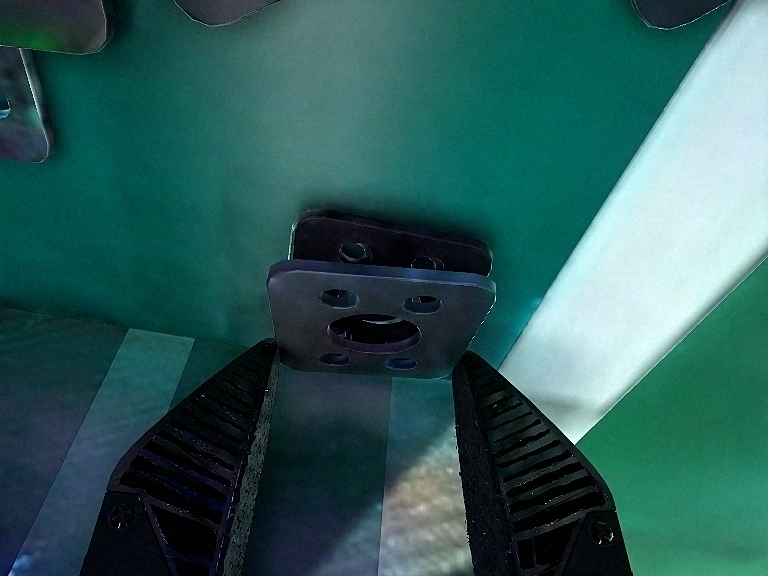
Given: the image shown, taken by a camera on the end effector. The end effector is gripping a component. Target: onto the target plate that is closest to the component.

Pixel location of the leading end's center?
(374, 325)
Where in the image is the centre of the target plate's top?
(378, 306)
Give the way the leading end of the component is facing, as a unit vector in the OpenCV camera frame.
[0.03, -0.87, 0.50]
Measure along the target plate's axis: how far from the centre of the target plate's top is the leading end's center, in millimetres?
12.6 mm
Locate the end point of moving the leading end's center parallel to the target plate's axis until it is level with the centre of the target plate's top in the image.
(378, 289)
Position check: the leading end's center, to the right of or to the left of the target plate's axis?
Left
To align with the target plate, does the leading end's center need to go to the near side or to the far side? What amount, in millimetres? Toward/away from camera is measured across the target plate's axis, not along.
Far side, 7.1 mm
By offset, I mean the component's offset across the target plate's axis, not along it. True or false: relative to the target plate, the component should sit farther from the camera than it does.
True
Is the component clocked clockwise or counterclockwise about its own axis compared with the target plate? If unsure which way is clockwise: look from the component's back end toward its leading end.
Counterclockwise
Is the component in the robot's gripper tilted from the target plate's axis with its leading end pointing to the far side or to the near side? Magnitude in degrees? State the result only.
Near side, 12.2°
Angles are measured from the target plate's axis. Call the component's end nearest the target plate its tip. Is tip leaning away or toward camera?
toward
